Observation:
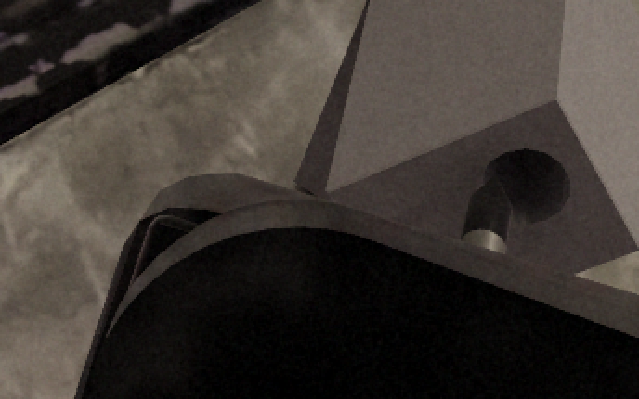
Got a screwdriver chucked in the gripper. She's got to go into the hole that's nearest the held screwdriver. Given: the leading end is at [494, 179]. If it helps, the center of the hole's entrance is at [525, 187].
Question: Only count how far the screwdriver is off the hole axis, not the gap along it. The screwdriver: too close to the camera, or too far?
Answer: Too close
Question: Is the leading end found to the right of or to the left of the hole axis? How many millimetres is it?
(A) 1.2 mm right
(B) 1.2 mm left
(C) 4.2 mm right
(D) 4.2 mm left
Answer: D
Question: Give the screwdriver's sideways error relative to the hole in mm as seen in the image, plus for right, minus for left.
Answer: -4.2 mm
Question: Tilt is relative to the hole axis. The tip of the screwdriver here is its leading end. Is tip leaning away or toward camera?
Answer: toward
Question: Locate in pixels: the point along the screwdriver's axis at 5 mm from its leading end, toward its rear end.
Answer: [490, 203]
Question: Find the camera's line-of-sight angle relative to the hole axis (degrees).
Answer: 34
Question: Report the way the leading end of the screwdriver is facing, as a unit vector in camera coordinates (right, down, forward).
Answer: [0.10, -0.75, 0.65]
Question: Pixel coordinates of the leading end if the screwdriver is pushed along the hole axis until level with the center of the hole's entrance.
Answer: [496, 165]
